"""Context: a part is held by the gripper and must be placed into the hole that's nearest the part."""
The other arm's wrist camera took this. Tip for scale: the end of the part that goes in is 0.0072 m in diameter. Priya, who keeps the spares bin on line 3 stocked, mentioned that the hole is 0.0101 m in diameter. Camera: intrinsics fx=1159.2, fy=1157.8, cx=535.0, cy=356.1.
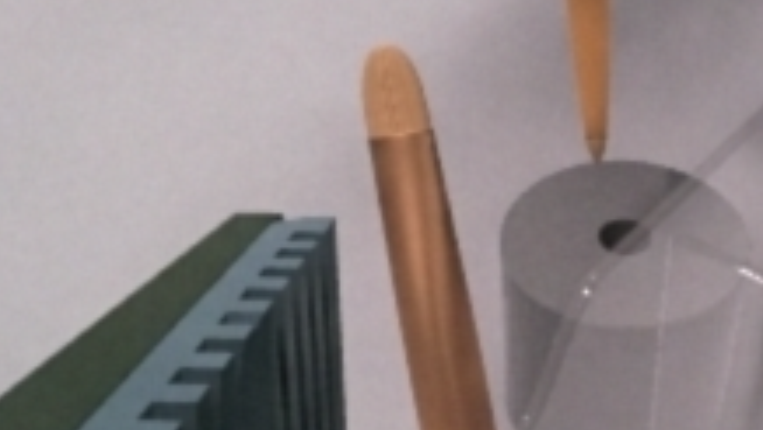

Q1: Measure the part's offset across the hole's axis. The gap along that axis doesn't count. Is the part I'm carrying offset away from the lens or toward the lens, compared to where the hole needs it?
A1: It's offset toward the lens.

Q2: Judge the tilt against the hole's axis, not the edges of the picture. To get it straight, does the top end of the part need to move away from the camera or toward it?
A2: Toward

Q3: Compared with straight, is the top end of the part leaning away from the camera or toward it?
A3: Away

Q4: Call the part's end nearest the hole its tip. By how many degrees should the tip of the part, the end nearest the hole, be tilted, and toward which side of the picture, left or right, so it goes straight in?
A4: 6° to the left

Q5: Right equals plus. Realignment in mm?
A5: 6 mm

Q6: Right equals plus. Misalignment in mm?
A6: -6 mm

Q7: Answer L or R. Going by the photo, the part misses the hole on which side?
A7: L
